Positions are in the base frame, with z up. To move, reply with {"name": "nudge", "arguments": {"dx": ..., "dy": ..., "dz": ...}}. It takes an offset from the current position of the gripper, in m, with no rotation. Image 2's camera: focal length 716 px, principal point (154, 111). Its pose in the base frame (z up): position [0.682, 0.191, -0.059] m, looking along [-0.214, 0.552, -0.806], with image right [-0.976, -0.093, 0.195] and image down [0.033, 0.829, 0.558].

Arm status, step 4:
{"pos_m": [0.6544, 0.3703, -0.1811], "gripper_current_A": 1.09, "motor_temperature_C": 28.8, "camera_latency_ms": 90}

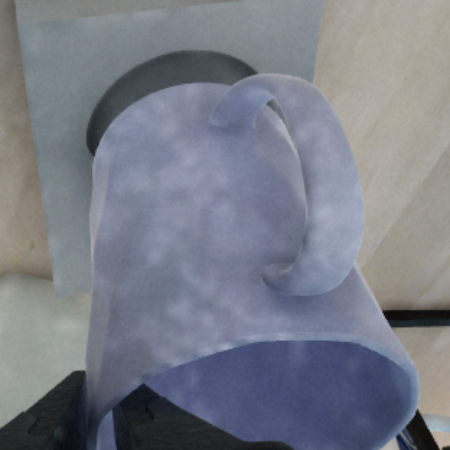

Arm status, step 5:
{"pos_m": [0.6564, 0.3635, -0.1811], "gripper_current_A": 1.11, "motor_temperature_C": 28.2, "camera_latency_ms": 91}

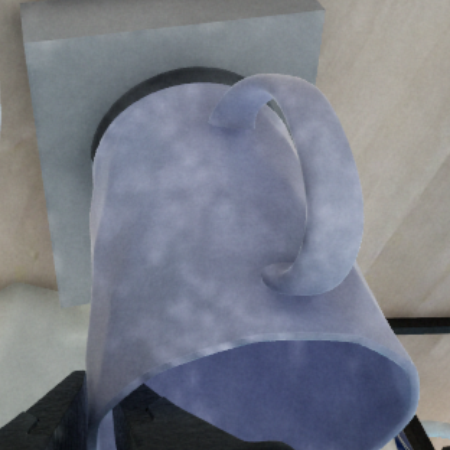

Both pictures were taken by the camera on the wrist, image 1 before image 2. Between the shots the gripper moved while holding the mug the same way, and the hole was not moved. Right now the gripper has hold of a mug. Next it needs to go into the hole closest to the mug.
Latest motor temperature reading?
28.2 C
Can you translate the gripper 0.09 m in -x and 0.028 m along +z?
{"name": "nudge", "arguments": {"dx": -0.0900, "dy": 0.0000, "dz": 0.0280}}
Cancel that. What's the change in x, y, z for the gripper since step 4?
[0.0020, -0.0068, 0.0000]
